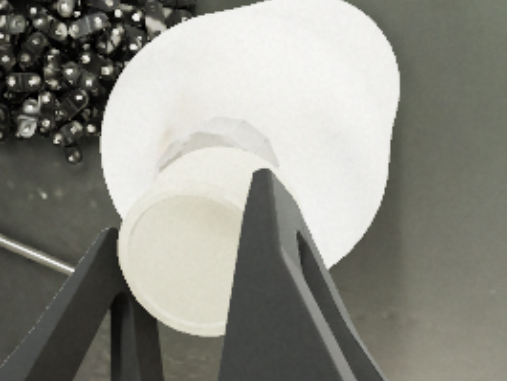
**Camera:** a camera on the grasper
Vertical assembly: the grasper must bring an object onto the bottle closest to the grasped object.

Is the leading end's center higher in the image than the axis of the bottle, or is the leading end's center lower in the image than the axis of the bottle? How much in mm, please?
3.1 mm lower
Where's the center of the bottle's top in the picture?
[207, 188]
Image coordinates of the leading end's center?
[225, 222]
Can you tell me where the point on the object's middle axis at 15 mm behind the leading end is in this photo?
[208, 245]
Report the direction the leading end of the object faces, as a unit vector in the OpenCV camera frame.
[0.30, -0.23, 0.93]
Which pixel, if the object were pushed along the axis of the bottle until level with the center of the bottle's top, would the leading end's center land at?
[240, 202]
